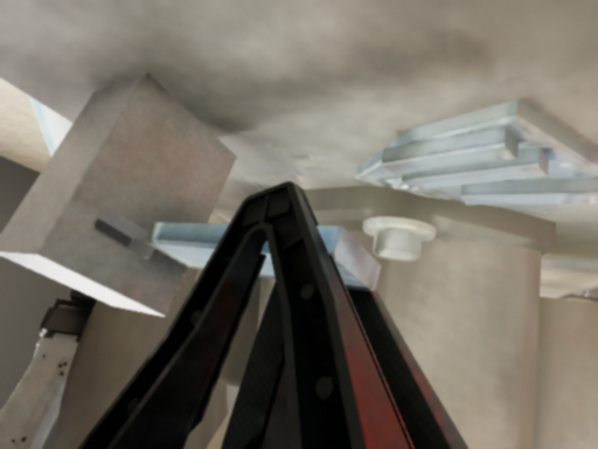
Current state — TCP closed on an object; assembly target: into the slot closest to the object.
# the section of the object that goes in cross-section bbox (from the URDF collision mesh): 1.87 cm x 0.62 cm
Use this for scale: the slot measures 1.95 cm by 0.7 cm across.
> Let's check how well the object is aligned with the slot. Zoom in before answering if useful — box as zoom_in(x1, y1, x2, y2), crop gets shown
zoom_in(0, 120, 240, 360)
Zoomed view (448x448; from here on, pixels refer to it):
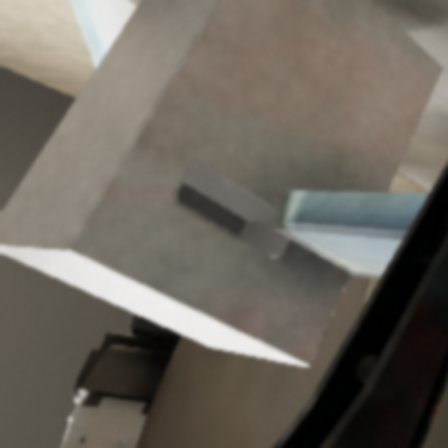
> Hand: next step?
Move the object 3.4 mm up in the image and 12.4 mm towards the camera. Then push it straight in.
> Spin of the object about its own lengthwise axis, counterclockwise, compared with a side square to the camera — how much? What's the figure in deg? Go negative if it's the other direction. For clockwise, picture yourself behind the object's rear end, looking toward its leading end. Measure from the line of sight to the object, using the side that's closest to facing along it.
-22
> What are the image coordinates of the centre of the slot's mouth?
(238, 211)
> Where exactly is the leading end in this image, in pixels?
(323, 235)
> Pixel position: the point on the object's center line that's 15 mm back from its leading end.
(386, 241)
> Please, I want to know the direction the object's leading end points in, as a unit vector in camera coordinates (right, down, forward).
[-0.79, -0.02, 0.62]
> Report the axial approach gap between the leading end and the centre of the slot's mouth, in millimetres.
3.8 mm
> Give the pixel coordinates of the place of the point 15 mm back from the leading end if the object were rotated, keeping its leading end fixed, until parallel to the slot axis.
(386, 238)
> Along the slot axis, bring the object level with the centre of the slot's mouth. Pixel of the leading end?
(309, 235)
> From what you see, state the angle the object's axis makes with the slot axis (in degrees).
2°
